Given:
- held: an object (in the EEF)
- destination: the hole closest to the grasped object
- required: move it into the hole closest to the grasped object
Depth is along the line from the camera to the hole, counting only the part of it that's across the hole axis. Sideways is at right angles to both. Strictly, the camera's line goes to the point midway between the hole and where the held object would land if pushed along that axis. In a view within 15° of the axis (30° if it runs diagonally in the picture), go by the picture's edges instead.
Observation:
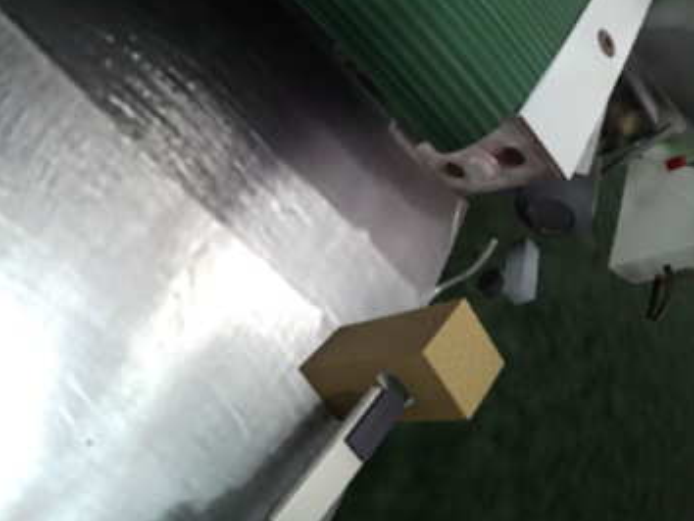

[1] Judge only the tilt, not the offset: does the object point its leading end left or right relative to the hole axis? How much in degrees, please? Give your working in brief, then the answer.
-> Leading end at (388, 399)
50 mm back along its center line: (314, 496)
If it were straight, that would be at (308, 494)
The difference has a component of 5.4 px right
At about 2.93 px/mm, that's 5.4 / 2.93 = 1.8 mm
Its tail end leans asin(1.8 / 50) = 2° that way, so its leading end points left
=> left, 2°
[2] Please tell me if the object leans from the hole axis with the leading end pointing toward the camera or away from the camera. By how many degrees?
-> away, 3°
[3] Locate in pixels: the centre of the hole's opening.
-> (395, 389)
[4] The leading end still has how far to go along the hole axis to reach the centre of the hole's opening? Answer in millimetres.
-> 5.2 mm
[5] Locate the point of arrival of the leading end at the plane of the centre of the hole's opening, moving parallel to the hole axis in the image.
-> (395, 390)
